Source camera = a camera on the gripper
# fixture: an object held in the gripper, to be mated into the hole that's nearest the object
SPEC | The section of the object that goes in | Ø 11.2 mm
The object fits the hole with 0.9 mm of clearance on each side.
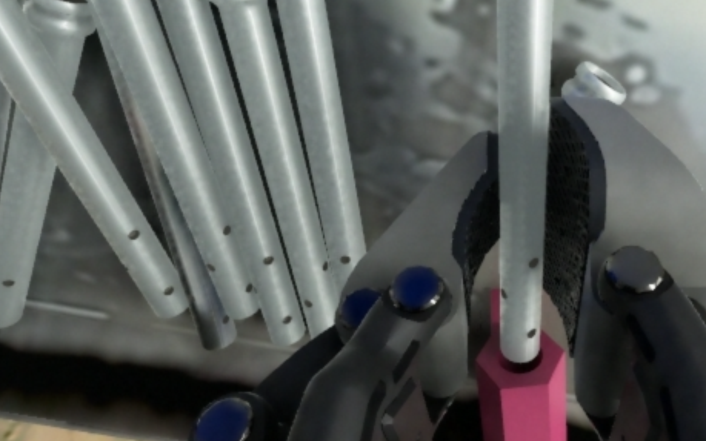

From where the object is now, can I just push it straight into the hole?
Not yet. Tilt the object's tail end 3° to the left and 2° away from the viewer, pivoting on its leading end. Shift the object 0.19 cm toward the viewer. Then slide it straight in.
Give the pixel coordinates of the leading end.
(519, 348)
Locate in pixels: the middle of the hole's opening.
(519, 355)
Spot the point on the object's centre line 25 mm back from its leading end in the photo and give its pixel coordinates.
(520, 281)
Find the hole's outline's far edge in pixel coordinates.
(518, 337)
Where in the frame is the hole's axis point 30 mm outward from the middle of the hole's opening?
(514, 271)
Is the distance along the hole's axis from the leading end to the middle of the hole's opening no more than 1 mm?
Yes
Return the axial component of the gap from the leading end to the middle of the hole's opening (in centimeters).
0.07 cm
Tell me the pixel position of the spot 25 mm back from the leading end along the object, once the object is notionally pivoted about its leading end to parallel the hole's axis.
(515, 279)
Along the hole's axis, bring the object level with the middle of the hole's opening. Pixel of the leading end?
(520, 349)
